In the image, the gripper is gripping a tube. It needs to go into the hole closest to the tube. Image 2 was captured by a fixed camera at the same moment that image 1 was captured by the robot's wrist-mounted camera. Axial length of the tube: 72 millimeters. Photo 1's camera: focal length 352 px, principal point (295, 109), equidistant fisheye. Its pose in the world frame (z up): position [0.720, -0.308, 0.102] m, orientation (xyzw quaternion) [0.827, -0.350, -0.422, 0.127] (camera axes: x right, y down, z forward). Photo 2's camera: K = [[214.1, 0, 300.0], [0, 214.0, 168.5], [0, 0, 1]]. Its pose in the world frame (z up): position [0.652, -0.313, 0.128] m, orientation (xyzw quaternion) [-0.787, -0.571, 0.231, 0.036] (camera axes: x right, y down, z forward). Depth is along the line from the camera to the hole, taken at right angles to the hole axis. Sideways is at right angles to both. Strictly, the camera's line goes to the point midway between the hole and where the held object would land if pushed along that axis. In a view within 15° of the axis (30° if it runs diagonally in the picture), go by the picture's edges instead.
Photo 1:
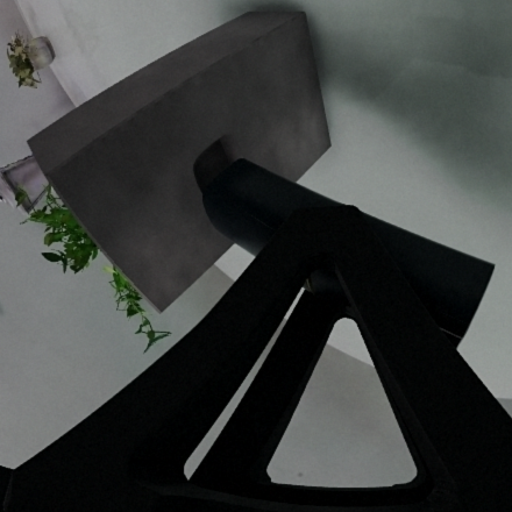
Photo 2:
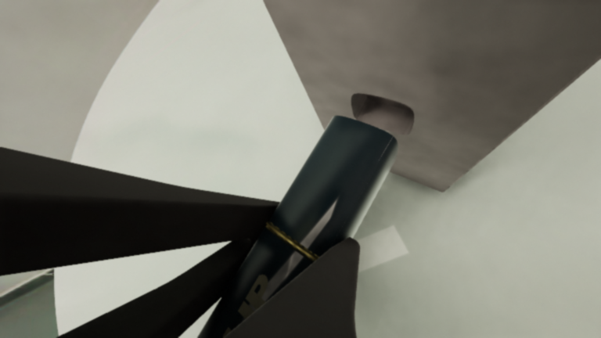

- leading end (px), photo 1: (231, 197)
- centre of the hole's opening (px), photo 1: (221, 171)
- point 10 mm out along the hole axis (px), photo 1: (241, 180)
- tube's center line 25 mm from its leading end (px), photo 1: (295, 235)
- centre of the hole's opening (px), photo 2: (380, 114)
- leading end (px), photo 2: (364, 137)
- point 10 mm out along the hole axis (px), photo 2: (368, 138)
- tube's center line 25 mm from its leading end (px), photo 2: (323, 207)
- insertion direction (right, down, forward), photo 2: [0.48, -0.87, 0.14]
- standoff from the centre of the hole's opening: 13.1 mm
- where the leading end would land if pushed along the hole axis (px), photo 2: (382, 102)
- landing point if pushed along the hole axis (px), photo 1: (204, 183)

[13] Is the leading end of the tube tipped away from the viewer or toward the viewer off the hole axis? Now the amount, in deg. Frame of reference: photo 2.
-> away, 0.9°

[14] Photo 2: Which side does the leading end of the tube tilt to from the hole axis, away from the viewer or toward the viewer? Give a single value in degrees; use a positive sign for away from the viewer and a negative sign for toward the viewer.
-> 0.9

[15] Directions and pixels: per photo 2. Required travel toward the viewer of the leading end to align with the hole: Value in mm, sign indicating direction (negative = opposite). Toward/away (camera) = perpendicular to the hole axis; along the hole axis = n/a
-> -7.3

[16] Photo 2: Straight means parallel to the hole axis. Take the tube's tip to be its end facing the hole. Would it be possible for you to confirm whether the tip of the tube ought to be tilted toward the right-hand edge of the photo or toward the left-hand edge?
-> It ought to be tilted toward the left-hand edge.
